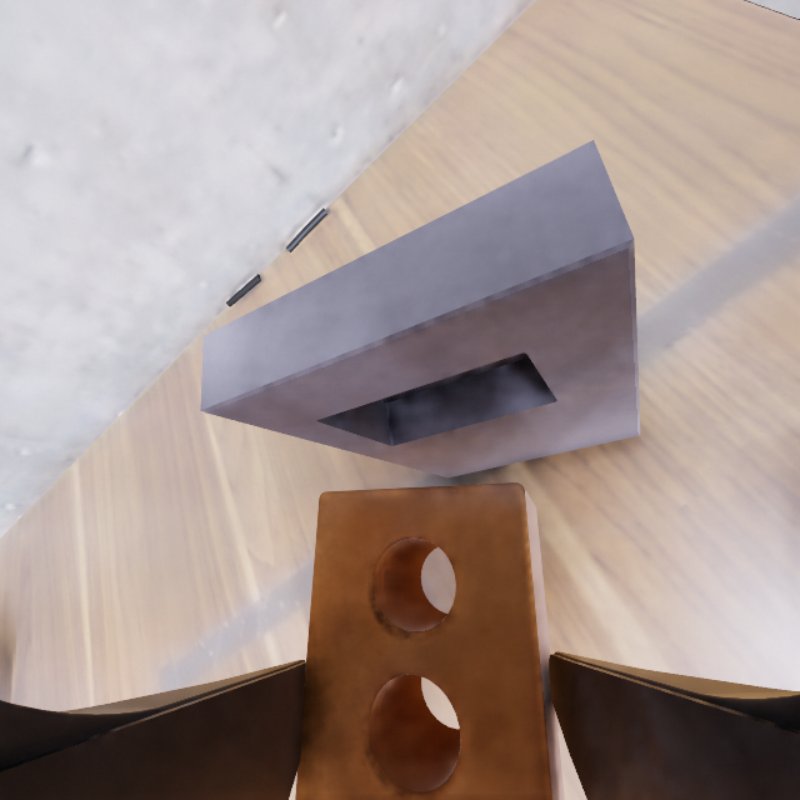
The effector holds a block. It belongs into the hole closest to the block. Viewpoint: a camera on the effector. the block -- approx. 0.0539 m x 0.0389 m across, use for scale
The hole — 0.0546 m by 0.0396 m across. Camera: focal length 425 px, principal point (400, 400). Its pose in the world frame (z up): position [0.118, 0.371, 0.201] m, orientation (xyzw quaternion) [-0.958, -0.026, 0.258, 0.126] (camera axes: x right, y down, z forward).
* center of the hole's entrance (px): (442, 410)
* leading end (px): (434, 497)
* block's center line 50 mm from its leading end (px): (437, 701)
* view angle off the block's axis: 82°
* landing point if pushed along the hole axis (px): (423, 431)
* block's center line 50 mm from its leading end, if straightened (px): (465, 700)

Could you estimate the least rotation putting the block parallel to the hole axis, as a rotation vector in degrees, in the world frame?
[4, 1, 7]

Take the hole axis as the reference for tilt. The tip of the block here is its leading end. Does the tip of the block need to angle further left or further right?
Further left

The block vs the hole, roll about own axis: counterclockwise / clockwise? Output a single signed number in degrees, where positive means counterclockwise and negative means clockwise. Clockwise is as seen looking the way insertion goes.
-8

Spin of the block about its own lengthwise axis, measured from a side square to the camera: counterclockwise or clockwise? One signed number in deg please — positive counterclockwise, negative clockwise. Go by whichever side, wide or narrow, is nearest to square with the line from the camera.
16

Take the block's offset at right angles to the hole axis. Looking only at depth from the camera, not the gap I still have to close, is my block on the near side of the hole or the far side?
It's on the far side.

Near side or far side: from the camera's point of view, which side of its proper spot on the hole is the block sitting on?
Far side

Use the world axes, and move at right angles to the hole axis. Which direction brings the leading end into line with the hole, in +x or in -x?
+x

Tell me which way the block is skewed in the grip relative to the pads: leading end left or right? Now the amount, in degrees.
right, 3°

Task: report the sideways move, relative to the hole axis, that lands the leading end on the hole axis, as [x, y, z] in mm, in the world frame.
[11.6, 3.3, 12.9]
